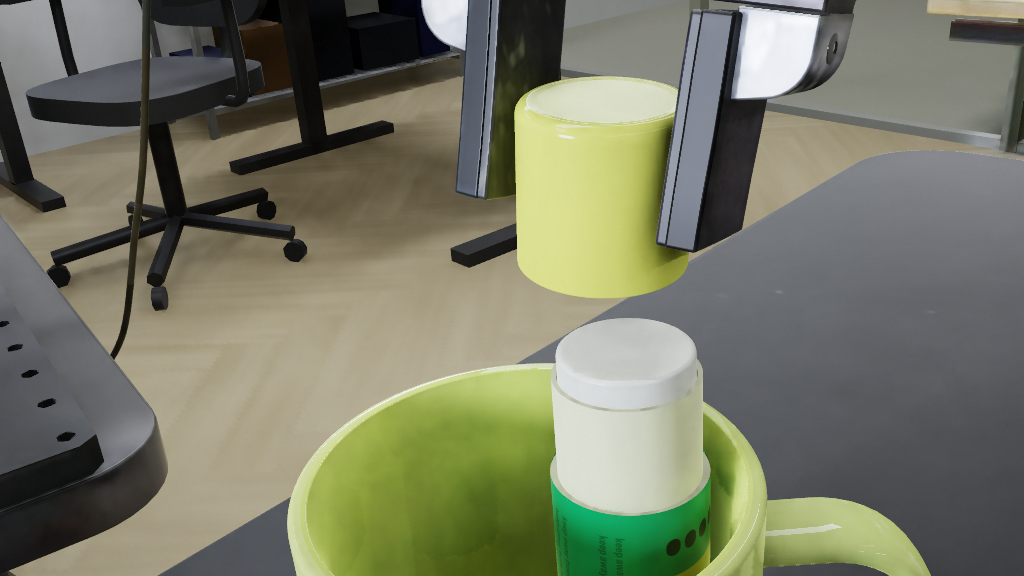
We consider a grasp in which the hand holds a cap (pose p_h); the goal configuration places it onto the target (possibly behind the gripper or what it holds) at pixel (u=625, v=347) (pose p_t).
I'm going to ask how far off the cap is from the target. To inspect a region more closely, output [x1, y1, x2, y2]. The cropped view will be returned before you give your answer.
[400, 80, 840, 520]
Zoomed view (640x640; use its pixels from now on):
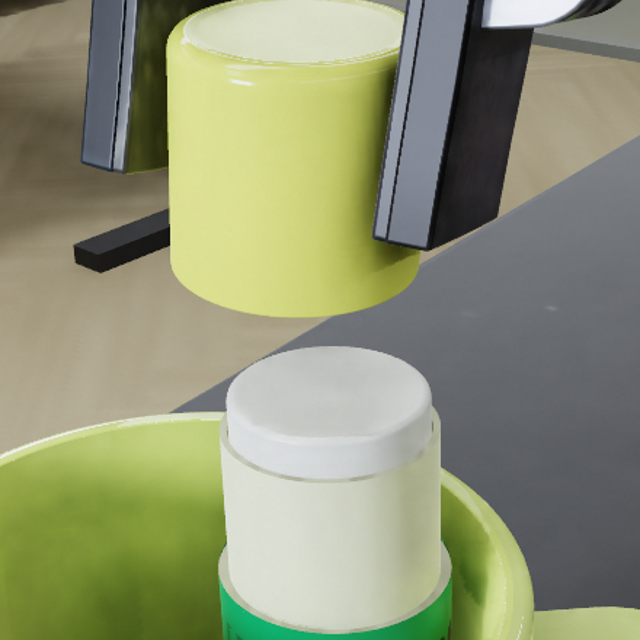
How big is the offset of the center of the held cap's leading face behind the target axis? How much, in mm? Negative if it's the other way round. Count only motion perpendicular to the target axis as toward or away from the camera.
+10.0
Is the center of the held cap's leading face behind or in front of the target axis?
Behind
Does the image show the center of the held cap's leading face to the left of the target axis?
Yes
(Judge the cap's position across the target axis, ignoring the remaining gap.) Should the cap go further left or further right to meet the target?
right
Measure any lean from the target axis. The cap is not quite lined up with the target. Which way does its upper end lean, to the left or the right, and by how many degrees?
To the right, 3°
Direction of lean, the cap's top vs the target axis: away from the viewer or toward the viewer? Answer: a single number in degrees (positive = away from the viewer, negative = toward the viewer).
-4
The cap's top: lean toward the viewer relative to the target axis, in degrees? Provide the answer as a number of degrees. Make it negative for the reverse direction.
+4
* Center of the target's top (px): (327, 388)
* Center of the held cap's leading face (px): (294, 259)
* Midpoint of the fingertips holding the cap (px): (284, 200)
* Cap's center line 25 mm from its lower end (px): (297, 66)
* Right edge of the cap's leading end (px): (418, 260)
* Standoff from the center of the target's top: 13.0 mm
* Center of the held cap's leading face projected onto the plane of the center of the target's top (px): (297, 352)
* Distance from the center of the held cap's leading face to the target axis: 10.7 mm
